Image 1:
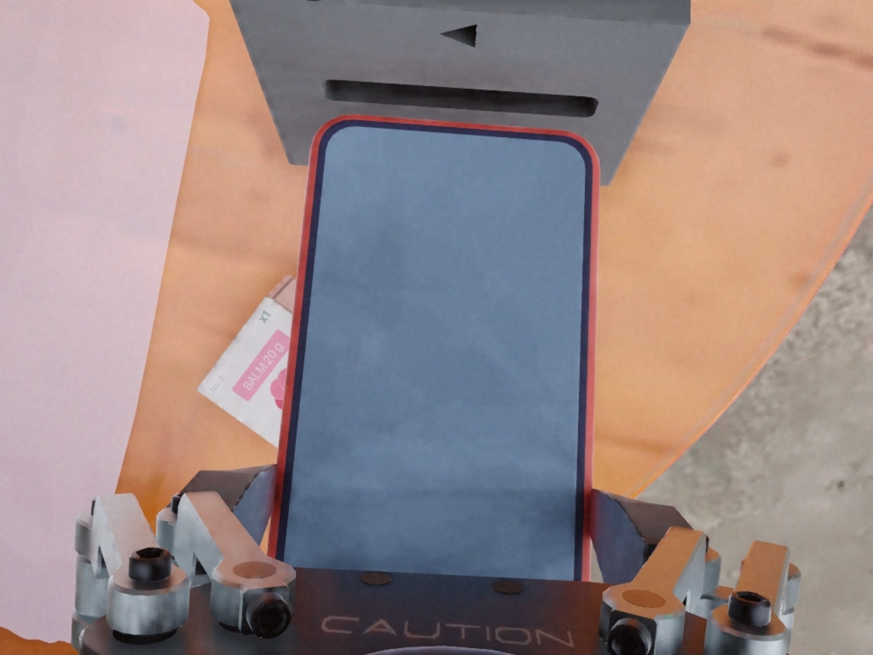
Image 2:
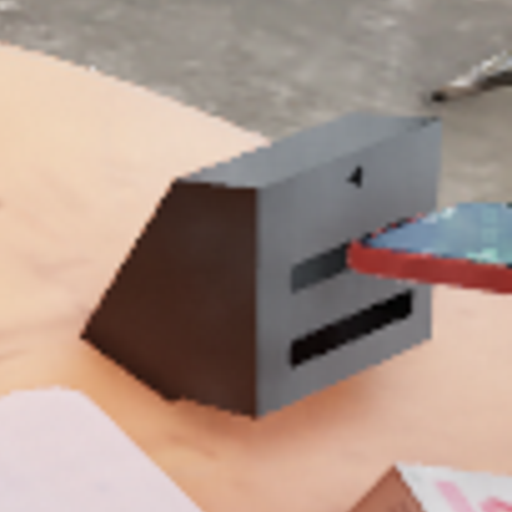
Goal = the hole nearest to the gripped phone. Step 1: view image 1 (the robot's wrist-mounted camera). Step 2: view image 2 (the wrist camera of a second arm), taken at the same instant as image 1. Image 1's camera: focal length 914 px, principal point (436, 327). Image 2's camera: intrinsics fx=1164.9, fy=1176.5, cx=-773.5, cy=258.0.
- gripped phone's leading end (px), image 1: (457, 127)
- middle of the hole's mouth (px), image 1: (459, 98)
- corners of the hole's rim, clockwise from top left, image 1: (320, 78), (600, 97), (592, 118), (325, 99)
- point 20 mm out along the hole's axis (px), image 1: (455, 163)
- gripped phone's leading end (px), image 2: (398, 234)
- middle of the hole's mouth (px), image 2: (354, 253)
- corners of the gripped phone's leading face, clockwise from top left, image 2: (344, 242), (451, 202), (450, 225), (343, 267)
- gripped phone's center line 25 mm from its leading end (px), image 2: (478, 243)
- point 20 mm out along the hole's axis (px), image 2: (414, 262)
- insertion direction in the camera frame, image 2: [-0.31, -0.18, 0.93]
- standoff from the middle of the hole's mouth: 14.5 mm
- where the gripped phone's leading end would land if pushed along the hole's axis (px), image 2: (355, 228)
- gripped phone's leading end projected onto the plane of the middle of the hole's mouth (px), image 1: (460, 79)
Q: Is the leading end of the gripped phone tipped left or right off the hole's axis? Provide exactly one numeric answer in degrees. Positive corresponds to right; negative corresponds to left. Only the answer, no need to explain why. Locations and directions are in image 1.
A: 0
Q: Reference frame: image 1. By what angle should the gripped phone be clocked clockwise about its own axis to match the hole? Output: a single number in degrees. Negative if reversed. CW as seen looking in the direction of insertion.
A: -1
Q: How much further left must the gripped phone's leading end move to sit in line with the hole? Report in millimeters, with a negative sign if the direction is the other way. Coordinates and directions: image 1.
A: 0.0
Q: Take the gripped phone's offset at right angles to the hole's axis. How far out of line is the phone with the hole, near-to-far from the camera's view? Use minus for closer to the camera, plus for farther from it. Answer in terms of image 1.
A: -11.1 mm
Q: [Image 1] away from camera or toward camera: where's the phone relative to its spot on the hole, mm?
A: toward camera, 11.1 mm
